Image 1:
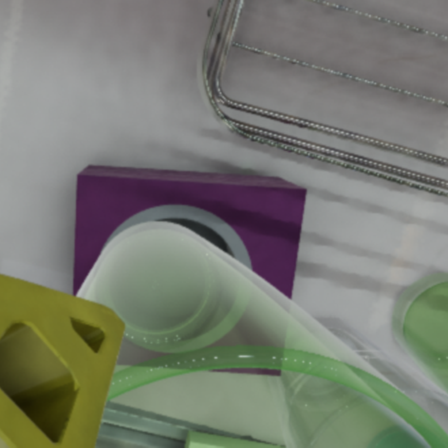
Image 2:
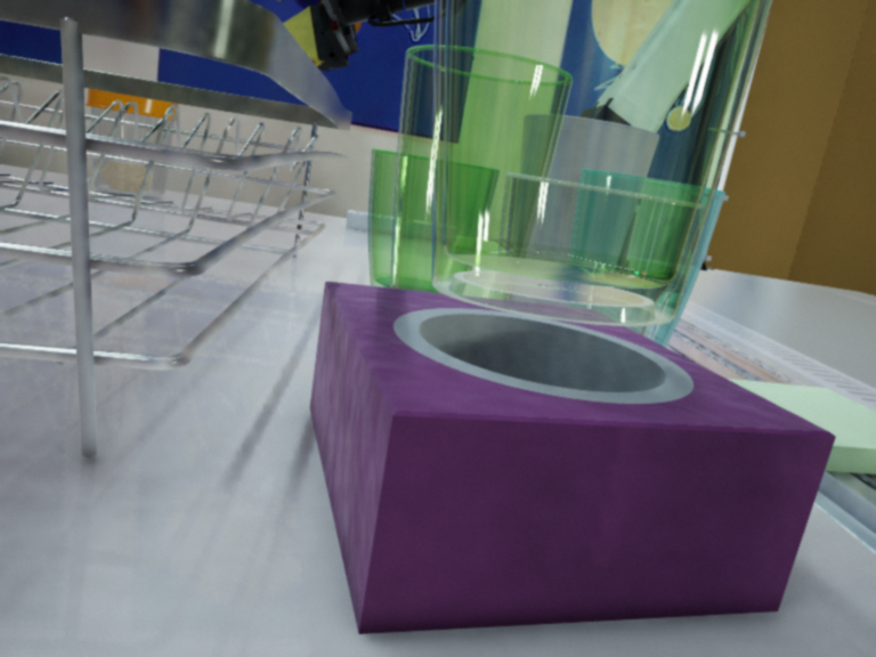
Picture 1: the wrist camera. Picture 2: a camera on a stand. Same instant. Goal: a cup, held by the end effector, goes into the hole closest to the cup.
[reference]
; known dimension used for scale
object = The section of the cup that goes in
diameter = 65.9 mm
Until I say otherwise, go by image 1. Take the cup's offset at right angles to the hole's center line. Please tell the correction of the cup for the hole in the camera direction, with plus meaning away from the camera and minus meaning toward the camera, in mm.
+6.5 mm
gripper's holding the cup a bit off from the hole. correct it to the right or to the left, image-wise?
to the right
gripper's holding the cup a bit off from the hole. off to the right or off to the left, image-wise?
to the left
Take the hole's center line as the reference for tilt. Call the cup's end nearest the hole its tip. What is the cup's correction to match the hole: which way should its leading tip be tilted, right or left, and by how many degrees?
Right, 3 degrees
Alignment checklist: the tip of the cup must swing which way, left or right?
right
